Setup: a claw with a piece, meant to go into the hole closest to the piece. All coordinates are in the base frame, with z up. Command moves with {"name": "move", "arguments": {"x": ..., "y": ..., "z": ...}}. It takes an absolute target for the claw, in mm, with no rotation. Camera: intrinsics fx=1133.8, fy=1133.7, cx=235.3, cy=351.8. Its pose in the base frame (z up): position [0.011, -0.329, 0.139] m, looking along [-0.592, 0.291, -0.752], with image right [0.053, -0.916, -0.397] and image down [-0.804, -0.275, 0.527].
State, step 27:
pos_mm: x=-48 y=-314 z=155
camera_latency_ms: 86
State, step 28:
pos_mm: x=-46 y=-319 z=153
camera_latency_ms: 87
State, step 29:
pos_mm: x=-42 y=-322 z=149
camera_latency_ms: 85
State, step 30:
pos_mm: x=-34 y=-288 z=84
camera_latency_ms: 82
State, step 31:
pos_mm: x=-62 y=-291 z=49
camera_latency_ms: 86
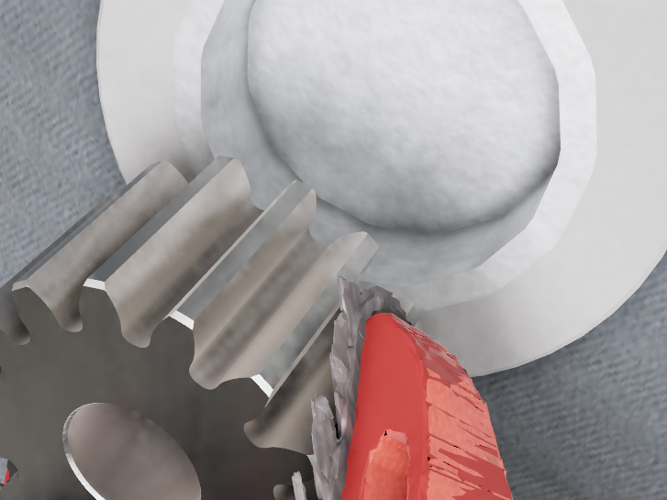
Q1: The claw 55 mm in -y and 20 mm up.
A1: {"name": "move", "arguments": {"x": -62, "y": -346, "z": 69}}
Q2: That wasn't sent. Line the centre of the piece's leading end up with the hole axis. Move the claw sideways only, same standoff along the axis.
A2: {"name": "move", "arguments": {"x": -45, "y": -296, "z": 49}}
